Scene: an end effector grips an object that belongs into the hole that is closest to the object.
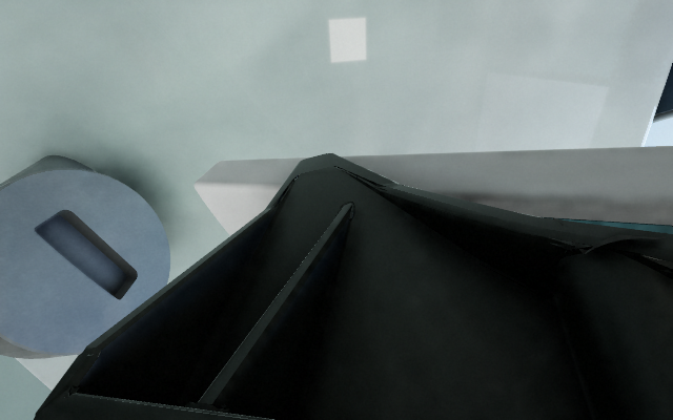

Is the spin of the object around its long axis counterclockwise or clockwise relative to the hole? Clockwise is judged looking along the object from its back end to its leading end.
Counterclockwise
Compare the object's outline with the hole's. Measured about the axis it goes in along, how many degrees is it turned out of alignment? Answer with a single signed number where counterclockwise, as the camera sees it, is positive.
+5 degrees
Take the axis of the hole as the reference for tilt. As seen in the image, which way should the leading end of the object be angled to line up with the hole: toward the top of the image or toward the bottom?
bottom
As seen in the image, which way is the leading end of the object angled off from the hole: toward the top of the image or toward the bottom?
top
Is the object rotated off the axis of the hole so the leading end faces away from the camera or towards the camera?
Away
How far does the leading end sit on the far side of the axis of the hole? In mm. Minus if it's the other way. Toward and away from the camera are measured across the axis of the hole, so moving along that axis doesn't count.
+4.1
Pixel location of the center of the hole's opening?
[93, 255]
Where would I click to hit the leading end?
[236, 216]
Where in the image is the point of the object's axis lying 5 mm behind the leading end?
[243, 217]
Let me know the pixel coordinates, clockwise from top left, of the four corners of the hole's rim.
[31, 230], [65, 205], [141, 274], [118, 302]
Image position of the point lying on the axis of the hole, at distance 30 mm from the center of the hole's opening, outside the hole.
[129, 245]
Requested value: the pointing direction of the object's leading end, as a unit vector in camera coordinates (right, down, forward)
[-0.85, -0.06, 0.53]
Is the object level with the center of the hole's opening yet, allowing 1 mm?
No
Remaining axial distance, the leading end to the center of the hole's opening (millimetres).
97.2 mm
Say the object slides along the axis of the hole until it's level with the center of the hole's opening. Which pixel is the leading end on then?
[101, 254]
